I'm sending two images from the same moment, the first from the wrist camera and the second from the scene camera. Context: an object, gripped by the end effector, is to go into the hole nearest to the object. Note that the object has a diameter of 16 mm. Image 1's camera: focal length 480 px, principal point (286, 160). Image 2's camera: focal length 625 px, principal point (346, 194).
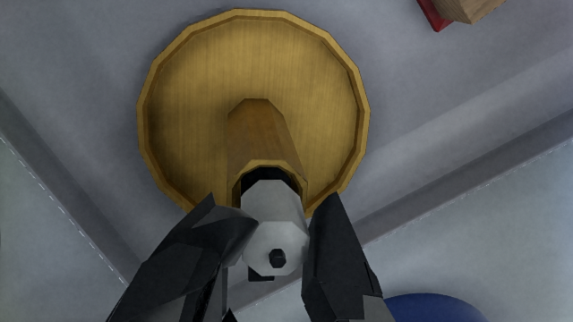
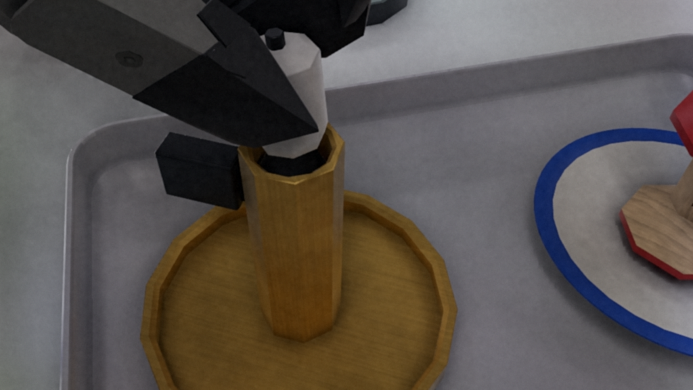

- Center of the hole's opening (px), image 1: (267, 197)
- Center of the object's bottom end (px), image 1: (269, 201)
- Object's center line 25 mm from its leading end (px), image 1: (277, 257)
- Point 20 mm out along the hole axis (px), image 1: (273, 233)
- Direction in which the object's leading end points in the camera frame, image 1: [-0.11, -0.45, 0.89]
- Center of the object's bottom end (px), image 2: (291, 136)
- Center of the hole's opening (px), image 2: (291, 144)
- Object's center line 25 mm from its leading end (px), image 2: (275, 41)
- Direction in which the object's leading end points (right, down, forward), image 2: [0.06, 0.69, 0.72]
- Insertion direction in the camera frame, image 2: [-0.02, 0.68, 0.74]
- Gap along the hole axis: 2.9 mm
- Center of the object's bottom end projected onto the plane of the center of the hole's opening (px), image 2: (291, 145)
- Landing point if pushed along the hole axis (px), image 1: (268, 197)
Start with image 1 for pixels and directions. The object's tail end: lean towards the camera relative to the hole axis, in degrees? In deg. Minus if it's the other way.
-5
